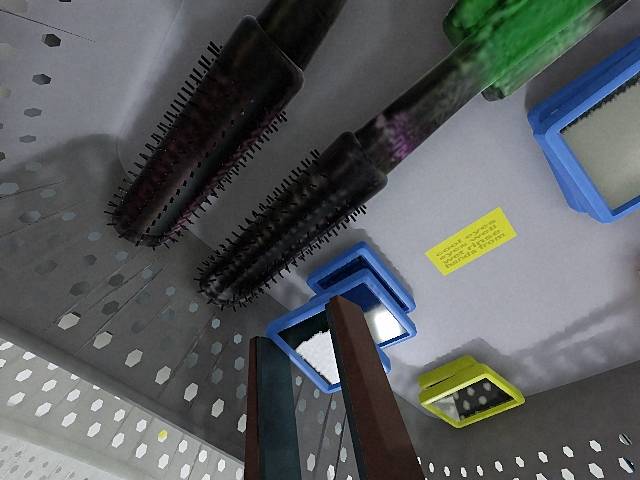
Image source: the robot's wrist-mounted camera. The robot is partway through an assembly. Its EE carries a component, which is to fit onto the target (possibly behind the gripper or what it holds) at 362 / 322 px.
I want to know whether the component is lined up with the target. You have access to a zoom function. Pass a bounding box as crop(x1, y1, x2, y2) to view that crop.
crop(160, 150, 490, 480)
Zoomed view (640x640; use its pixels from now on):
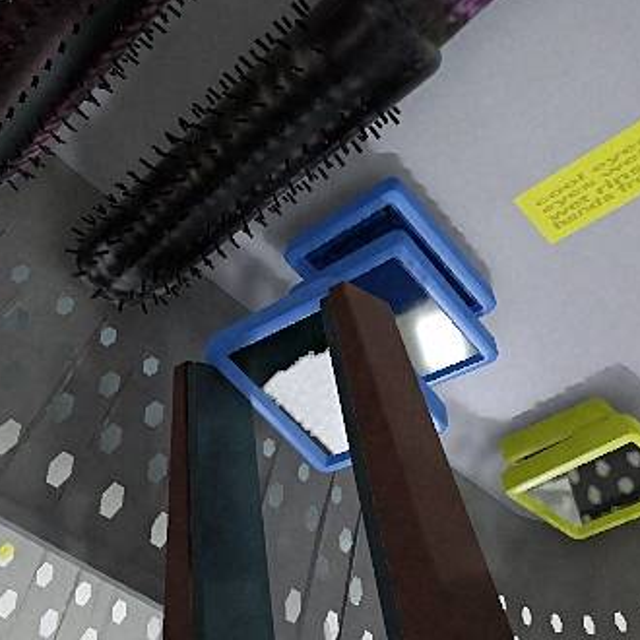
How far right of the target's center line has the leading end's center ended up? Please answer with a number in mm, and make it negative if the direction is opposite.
-17.5
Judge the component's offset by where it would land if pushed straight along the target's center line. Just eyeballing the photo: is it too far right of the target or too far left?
It's too far left.
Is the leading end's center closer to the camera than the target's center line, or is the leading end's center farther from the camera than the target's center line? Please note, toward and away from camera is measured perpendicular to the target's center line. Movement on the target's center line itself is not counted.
closer
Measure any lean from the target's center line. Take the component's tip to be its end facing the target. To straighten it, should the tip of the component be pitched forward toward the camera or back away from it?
The tip should be pitched forward toward the camera.
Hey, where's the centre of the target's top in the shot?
(392, 333)
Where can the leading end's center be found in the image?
(328, 371)
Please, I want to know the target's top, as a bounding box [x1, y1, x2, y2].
[281, 240, 501, 408]
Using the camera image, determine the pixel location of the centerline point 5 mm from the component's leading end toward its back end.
(326, 387)
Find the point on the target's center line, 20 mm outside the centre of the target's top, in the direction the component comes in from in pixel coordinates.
(395, 392)
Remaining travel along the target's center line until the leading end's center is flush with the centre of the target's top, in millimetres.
16.7 mm
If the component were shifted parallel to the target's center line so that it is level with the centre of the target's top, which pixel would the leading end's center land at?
(332, 325)
